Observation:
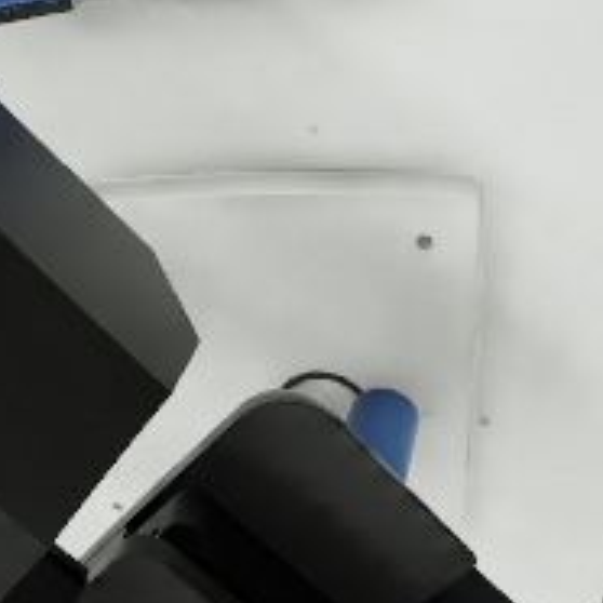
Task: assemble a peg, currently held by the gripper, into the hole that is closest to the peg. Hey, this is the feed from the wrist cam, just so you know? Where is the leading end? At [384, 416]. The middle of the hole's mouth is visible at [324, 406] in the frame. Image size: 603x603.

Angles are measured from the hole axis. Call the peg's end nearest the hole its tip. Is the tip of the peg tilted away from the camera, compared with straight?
Yes
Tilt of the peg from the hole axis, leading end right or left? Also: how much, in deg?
4 degrees right
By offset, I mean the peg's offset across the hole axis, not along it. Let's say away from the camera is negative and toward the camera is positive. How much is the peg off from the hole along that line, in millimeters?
+4.1 mm
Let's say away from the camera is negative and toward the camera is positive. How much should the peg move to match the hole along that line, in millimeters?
-4.1 mm
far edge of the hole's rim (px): [320, 430]
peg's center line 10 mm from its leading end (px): [377, 443]
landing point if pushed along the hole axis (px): [386, 405]
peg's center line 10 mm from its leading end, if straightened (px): [379, 449]
